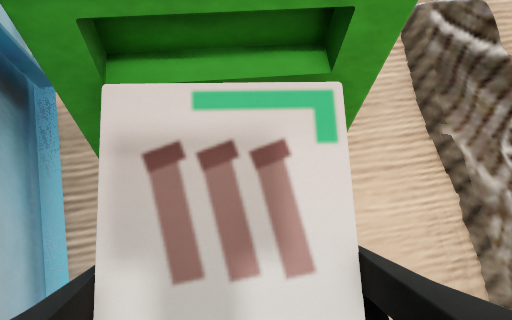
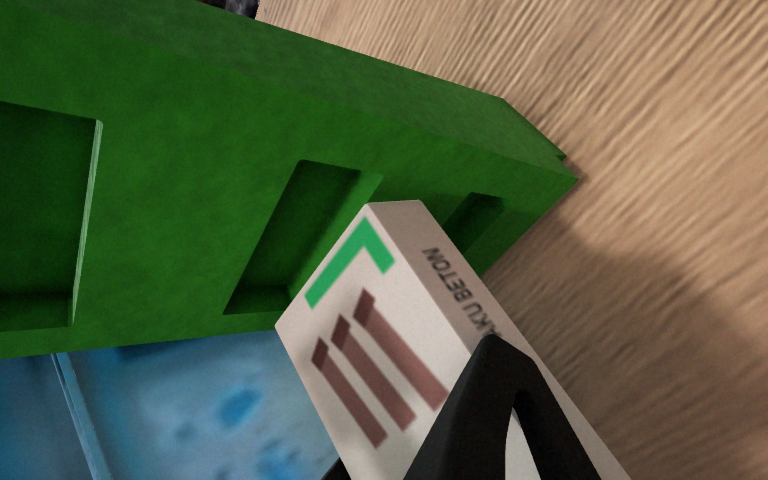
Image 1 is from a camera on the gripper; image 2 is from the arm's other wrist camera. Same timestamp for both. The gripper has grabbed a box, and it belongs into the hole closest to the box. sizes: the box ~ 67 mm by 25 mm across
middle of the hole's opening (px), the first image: [220, 49]
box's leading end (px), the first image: [224, 98]
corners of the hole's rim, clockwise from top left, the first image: [74, 18], [356, 6], [331, 72], [104, 86]
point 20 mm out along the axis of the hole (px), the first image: [227, 110]
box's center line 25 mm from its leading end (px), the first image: [227, 178]
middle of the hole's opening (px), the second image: [297, 250]
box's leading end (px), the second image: [341, 266]
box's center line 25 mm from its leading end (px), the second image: [379, 328]
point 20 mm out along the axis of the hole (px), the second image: [316, 300]
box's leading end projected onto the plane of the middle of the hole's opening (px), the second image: [334, 250]
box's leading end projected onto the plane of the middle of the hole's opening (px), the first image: [222, 79]
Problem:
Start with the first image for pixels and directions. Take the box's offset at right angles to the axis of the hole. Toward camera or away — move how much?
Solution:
14.3 mm toward the camera.
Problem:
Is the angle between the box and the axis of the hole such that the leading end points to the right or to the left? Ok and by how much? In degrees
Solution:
4° right
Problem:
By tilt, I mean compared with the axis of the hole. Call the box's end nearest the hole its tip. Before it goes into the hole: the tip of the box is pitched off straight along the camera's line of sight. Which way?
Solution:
Toward the lens
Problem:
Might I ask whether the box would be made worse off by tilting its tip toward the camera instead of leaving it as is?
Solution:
Yes
